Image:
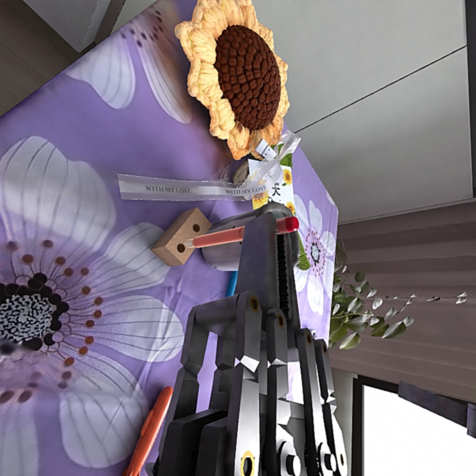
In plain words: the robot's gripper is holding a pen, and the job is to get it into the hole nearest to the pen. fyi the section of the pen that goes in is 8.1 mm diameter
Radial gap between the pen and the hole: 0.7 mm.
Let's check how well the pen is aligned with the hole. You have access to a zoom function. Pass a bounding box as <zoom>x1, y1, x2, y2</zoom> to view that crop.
<zoom>140, 190, 240, 290</zoom>
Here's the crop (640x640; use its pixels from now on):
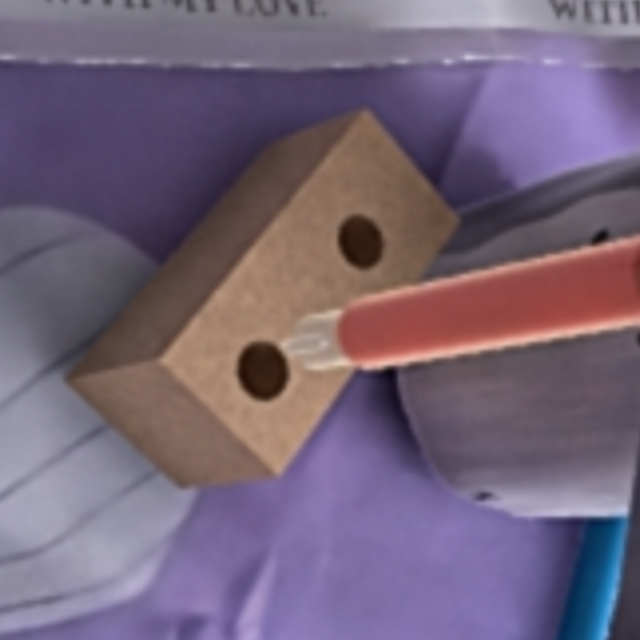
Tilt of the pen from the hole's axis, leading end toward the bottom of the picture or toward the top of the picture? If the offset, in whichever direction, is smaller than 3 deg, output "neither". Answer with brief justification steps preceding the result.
Leading end at (285, 348)
50 mm back along its center line: (502, 305)
If it were straight, that would be at (501, 301)
The difference has a component of 4.5 px toward the bottom of the picture
At about 7.61 px/mm, that's 4.5 / 7.61 = 0.6 mm
Its tail end leans asin(0.6 / 50) = 1° that way, so its leading end points toward the top of the picture
Answer: neither
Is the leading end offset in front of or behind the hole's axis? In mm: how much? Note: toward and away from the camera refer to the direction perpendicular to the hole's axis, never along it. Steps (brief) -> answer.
Leading end at (285, 348), hole at (263, 370)
Gap along the axis ≈ 4.5 mm
Pushed straight in, it lands at (268, 351)
Its miss has a component of 9.3 px away from the viewer
Scale that way ≈ 5.49 px/mm
Offset = 9.3 / 5.49 = 1.7 mm
Answer: behind, 1.7 mm
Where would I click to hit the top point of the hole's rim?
(256, 340)
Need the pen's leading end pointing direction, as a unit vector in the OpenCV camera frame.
[-0.73, 0.13, 0.67]
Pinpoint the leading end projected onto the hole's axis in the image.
(279, 367)
